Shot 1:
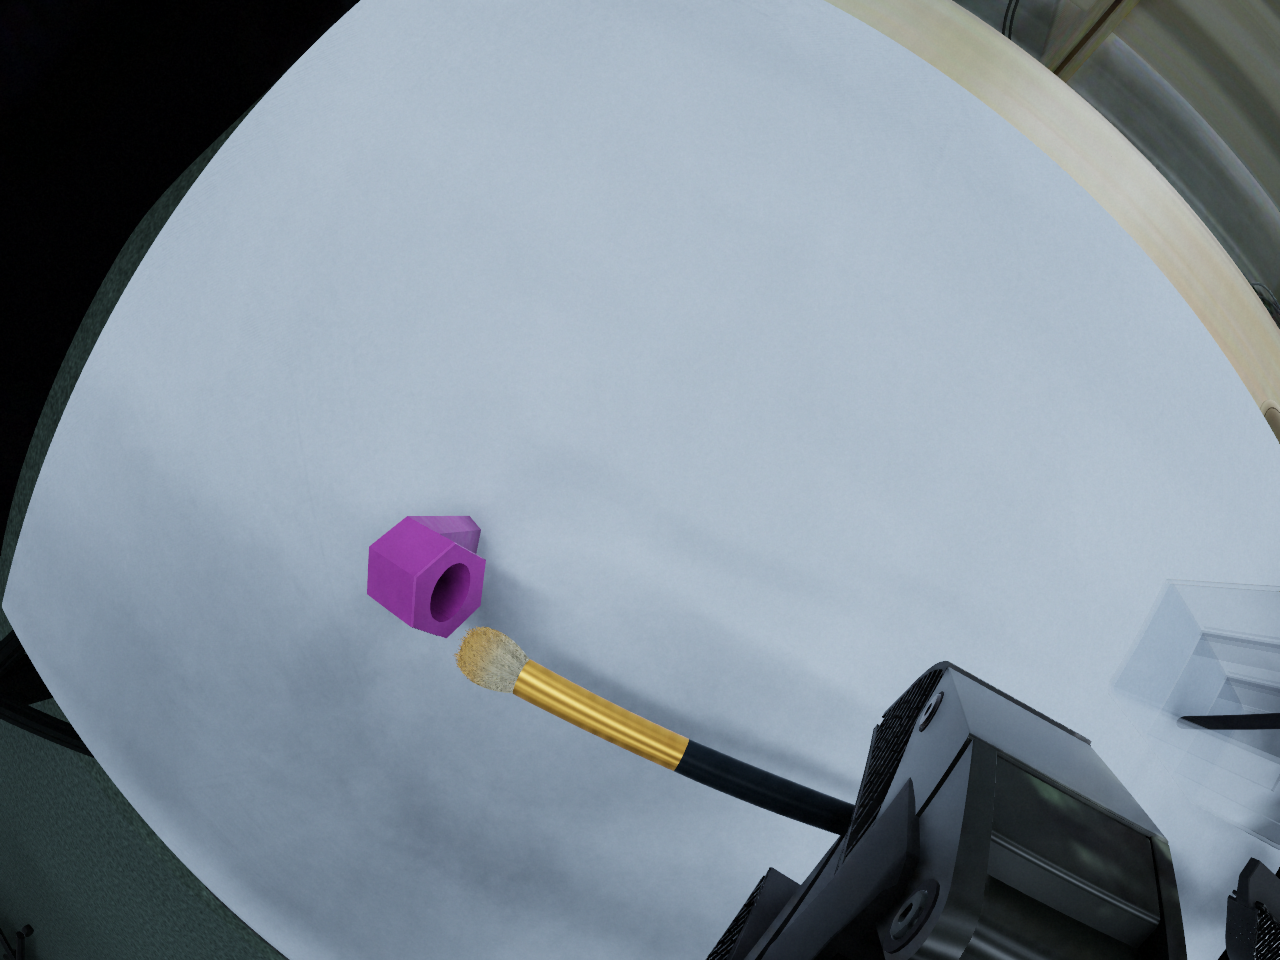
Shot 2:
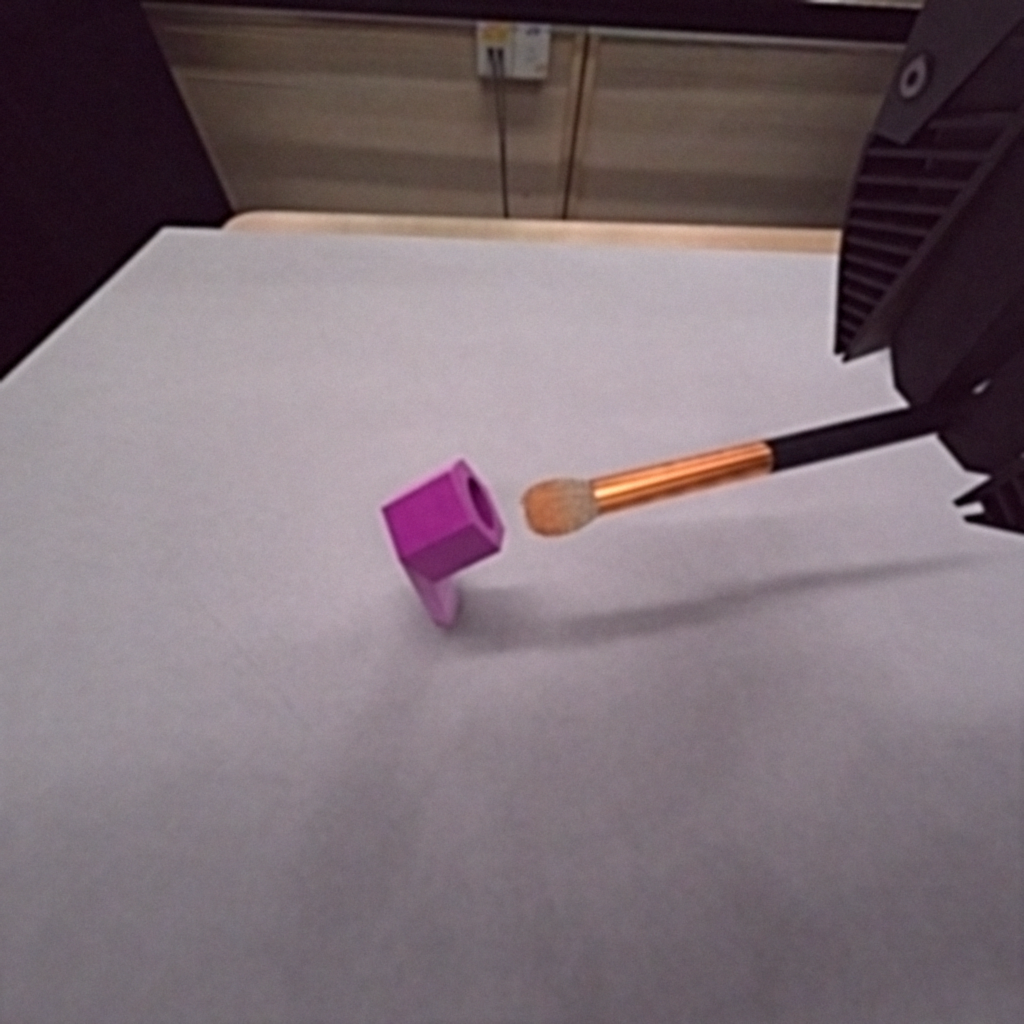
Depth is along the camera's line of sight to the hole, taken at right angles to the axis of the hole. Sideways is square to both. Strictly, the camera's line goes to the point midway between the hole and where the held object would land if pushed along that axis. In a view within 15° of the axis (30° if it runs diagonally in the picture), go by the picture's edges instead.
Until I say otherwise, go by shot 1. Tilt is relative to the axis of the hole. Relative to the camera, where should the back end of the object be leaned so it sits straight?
Toward the camera
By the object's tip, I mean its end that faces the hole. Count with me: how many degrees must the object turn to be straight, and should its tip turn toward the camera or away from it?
19 degrees, away from the camera.
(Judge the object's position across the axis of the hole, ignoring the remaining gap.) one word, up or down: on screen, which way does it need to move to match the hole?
up
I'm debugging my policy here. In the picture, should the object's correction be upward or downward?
Upward
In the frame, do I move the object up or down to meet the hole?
up
